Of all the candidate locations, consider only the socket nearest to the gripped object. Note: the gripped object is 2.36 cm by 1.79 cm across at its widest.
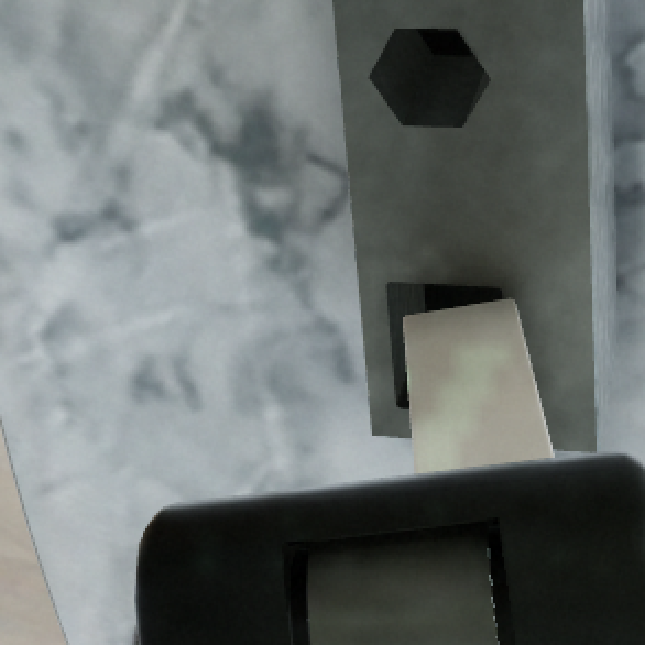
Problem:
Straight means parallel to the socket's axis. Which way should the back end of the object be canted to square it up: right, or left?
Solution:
It should be canted left.
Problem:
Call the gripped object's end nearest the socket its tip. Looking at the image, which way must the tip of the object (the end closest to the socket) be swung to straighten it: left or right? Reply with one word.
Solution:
right
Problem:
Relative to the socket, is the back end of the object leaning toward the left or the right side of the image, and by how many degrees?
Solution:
Toward the right side, 9 degrees
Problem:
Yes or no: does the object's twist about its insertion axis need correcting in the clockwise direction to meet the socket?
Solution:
Yes
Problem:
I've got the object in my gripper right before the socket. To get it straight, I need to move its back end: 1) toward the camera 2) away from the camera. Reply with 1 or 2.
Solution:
2
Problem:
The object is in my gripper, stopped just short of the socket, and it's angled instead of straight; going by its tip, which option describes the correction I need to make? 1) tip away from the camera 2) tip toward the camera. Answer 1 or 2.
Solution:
2
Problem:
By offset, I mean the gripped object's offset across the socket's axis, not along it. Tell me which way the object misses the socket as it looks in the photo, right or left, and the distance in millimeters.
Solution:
Right, 4.6 millimeters
